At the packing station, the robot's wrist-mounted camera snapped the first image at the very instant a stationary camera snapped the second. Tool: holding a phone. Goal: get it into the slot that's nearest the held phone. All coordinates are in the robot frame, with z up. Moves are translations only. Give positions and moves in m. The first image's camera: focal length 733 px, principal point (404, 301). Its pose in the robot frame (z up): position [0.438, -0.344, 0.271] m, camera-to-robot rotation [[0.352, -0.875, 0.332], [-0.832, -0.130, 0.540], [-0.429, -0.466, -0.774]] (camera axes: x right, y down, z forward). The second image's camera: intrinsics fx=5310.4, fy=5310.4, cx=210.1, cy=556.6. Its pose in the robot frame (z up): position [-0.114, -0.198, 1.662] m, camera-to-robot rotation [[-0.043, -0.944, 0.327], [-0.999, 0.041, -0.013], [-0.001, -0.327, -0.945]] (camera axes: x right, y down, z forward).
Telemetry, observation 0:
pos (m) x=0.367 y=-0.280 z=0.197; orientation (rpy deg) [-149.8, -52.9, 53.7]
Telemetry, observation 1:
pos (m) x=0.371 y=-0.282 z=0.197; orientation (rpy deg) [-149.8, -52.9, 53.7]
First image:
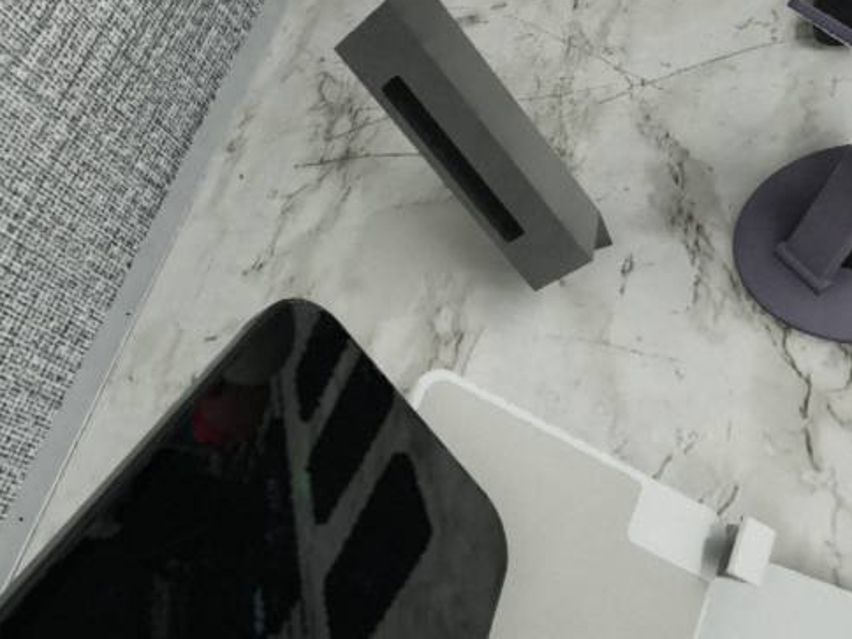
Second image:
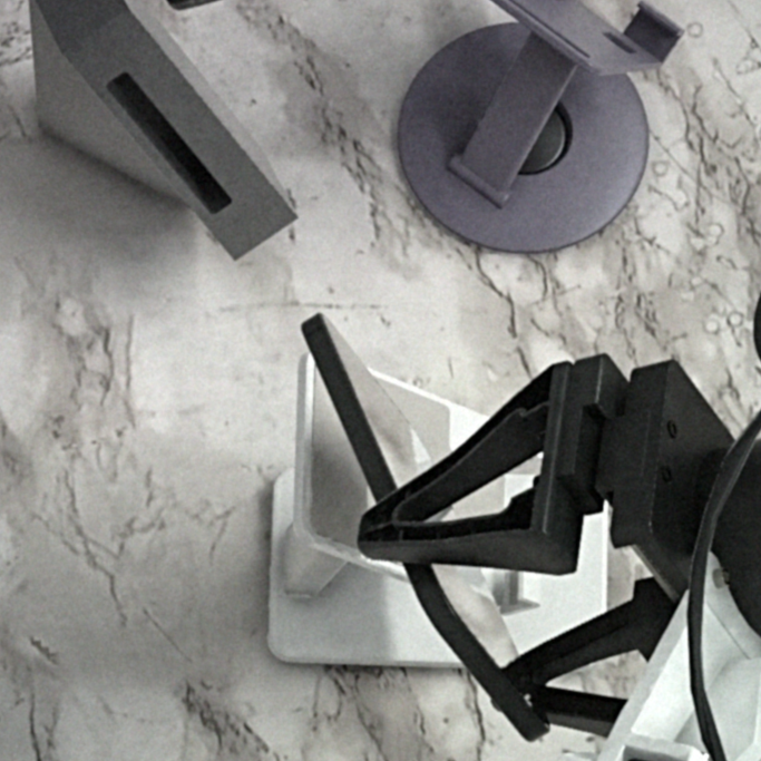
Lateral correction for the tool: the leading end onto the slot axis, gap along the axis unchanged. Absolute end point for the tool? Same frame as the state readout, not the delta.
x=0.365 y=-0.264 z=0.197

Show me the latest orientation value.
[-149.8, -52.9, 53.7]
